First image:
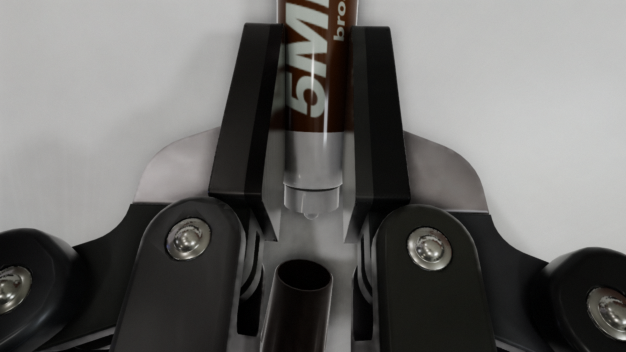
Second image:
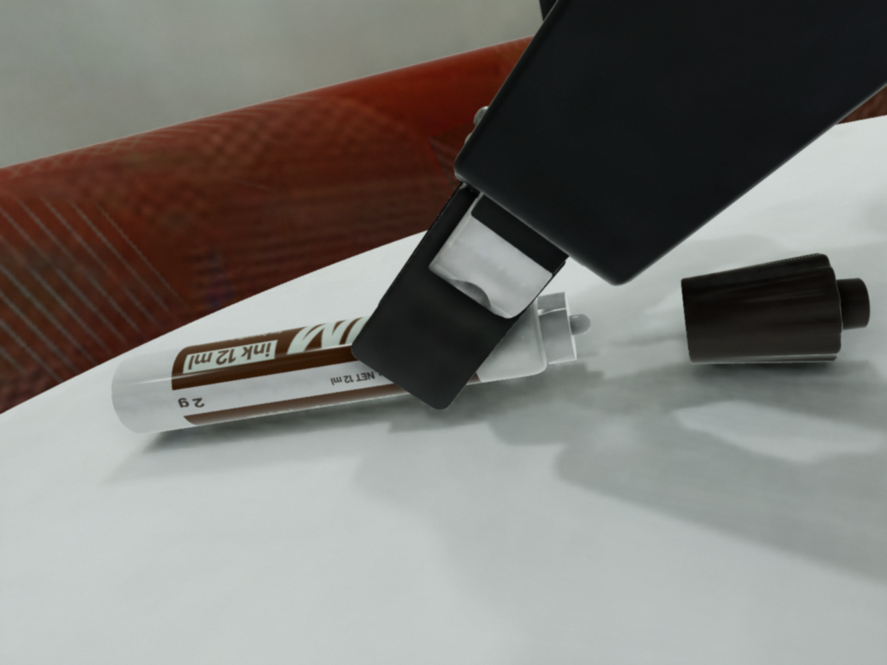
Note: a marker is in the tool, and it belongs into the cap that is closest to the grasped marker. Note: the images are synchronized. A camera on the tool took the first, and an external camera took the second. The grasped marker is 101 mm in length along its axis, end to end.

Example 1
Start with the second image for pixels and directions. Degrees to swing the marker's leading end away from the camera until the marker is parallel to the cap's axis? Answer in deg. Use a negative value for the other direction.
-6
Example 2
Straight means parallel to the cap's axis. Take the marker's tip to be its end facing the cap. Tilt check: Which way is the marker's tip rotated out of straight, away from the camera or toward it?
The tip is rotated 6° away from the camera.
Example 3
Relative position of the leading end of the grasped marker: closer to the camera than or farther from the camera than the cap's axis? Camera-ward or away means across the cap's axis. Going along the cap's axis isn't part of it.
Closer
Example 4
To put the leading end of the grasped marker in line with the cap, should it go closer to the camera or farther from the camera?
Farther
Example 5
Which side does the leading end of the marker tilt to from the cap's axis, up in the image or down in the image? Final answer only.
Up
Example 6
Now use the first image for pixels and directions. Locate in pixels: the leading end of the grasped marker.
[311, 218]
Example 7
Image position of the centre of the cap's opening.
[304, 273]
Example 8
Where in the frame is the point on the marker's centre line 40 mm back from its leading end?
[315, 48]
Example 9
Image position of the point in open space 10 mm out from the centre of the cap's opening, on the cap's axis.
[309, 240]
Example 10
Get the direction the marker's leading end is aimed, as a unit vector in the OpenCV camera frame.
[-0.03, 0.97, 0.24]
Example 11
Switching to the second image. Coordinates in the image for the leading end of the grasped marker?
[591, 322]
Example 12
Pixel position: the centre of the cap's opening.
[685, 321]
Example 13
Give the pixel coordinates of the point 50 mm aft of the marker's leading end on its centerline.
[349, 361]
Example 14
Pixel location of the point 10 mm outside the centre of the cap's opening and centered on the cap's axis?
[629, 327]
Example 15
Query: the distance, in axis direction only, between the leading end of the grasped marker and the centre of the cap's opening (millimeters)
16.9 mm
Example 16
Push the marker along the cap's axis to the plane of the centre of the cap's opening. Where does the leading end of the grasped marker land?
[684, 312]
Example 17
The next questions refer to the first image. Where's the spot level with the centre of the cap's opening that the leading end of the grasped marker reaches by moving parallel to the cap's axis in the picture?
[302, 277]
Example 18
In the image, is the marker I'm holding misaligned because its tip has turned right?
Yes
